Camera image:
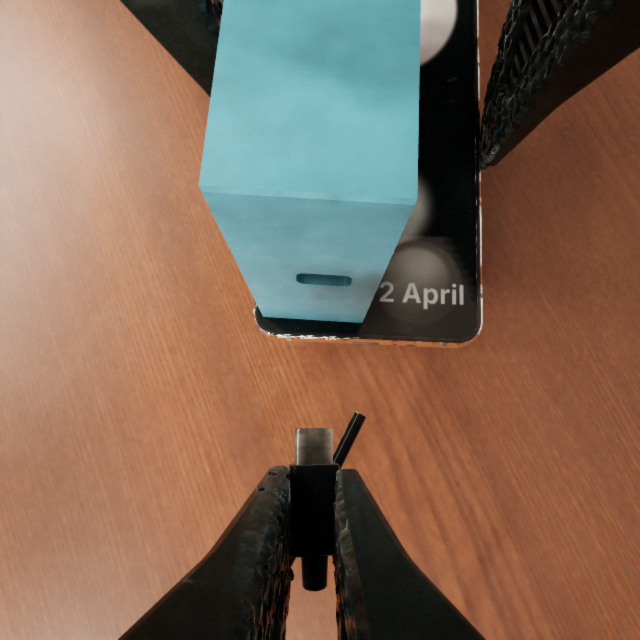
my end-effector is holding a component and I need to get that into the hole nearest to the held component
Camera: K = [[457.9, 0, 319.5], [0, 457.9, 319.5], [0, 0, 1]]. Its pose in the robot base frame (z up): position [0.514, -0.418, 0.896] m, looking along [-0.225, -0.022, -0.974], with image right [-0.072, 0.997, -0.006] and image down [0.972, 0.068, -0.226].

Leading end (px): (313, 428)
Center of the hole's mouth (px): (323, 280)
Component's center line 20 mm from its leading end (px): (314, 526)
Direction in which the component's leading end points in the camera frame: [-0.01, -0.98, 0.21]
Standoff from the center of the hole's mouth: 32.4 mm
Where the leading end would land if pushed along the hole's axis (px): (323, 285)
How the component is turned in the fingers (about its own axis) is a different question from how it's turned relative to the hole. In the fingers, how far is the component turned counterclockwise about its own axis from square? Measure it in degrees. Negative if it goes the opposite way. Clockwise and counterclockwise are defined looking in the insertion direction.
-10
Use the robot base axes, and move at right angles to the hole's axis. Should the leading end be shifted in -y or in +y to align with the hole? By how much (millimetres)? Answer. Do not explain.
+y, 0.2 mm
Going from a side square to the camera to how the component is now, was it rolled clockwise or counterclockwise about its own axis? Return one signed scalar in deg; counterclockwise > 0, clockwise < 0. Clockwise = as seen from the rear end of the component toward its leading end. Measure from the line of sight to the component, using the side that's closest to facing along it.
-8
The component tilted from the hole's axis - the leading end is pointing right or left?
Left
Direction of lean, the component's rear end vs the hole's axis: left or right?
Right
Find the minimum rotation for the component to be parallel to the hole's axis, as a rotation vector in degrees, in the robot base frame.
[0, -1, -4]
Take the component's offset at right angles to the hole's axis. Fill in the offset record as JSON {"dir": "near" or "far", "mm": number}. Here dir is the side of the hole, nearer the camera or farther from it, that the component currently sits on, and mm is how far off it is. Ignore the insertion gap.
{"dir": "far", "mm": 4.4}
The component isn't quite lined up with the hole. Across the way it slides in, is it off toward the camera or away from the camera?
away
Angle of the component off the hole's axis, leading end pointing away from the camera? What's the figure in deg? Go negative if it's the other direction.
-1
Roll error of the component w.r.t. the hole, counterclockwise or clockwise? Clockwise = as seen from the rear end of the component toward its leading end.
Clockwise
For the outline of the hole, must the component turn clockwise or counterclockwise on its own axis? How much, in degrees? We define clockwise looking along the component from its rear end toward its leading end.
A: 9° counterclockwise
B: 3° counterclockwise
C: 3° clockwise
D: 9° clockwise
A
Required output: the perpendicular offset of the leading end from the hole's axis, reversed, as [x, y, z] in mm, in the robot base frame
[0.0, 0.2, 4.4]
